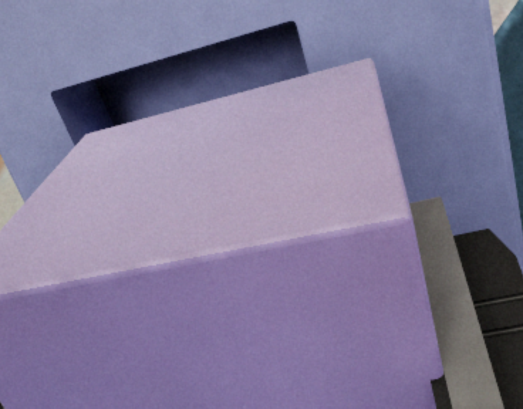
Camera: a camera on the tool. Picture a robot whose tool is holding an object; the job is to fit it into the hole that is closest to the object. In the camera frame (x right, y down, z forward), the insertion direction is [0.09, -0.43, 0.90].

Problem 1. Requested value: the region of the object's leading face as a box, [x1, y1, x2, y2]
[84, 56, 426, 344]
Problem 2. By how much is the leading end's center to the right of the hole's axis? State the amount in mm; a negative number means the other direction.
13.7
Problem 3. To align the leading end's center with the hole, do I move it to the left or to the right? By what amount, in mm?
Left, 13.7 mm
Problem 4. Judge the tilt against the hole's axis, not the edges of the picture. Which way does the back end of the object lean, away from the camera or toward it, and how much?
Away from the camera, 4 degrees.
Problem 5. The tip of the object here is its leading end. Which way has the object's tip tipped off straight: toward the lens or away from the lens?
Toward the lens, by 4°.
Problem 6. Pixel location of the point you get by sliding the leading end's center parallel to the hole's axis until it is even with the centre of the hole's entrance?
(271, 183)
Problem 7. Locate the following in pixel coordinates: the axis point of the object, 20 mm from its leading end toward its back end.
(254, 285)
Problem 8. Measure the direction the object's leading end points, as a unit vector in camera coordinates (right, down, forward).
[0.08, -0.49, 0.87]
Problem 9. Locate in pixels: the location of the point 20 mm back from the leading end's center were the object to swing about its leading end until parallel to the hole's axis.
(253, 278)
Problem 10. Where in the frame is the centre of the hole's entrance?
(208, 174)
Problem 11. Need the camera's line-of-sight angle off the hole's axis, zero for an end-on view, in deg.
25 degrees
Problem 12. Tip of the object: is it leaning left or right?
Left.
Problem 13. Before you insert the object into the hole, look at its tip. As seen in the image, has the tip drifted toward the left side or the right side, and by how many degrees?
The left side, 2 degrees
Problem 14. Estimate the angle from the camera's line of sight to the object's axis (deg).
32 degrees
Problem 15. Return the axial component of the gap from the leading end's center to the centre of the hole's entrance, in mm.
18.4 mm
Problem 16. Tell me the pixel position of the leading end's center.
(264, 221)
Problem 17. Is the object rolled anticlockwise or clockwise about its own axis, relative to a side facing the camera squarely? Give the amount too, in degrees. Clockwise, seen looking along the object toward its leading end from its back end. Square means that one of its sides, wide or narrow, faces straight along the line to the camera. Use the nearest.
Anticlockwise, 25 degrees
